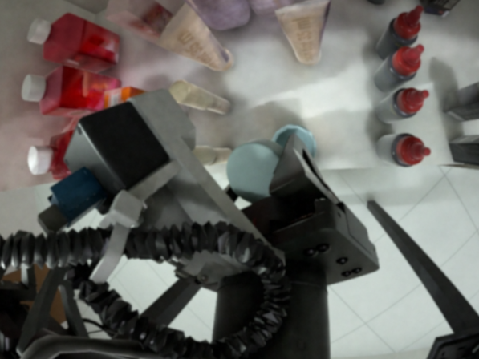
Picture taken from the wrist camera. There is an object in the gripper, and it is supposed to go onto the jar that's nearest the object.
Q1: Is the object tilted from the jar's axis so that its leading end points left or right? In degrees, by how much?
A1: Right, 10°
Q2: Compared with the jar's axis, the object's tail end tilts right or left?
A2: Left
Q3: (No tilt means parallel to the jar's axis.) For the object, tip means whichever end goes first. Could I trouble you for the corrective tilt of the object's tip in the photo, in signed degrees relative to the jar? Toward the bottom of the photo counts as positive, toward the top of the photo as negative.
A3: +12°
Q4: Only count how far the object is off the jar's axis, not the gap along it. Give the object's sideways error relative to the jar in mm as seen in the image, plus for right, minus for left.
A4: -16.3 mm
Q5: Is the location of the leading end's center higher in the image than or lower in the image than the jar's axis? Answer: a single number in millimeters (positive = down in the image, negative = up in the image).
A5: 14.1
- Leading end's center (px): (263, 168)
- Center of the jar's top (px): (292, 147)
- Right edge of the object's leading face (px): (293, 170)
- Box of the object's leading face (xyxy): [236, 138, 293, 196]
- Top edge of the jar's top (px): (292, 125)
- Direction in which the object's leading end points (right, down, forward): [0.41, -0.30, 0.86]
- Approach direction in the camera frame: [0.24, -0.10, 0.96]
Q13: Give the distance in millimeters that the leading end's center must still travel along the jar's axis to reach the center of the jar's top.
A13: Unclear when looking along the axis: roughly 22 to 43 mm. A look from the side would help.
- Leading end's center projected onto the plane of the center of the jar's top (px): (272, 164)
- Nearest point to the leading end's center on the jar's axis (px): (287, 147)
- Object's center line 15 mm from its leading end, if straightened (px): (258, 170)
